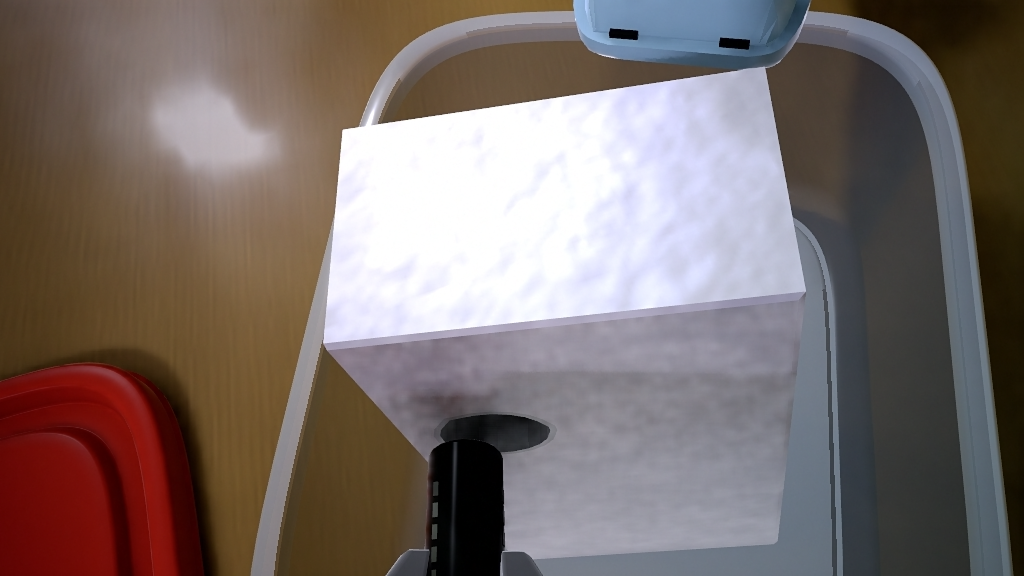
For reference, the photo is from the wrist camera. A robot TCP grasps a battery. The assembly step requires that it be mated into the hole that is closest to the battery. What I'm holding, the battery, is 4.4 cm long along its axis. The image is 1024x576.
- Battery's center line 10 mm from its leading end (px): (465, 514)
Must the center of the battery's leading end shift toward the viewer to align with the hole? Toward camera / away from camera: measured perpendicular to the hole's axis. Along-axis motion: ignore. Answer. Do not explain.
Yes
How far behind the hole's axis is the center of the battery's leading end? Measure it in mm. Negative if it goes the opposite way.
+1.5
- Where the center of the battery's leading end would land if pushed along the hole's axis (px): (465, 438)
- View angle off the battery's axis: 60°
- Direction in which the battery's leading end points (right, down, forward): [-0.02, -0.77, 0.63]
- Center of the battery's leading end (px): (465, 447)
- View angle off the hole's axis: 70°
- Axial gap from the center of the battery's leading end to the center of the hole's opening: 1.4 mm
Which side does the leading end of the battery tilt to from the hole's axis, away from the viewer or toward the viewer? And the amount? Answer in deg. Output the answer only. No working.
Away, 10°
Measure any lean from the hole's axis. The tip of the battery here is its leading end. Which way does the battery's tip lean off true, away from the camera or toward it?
Away
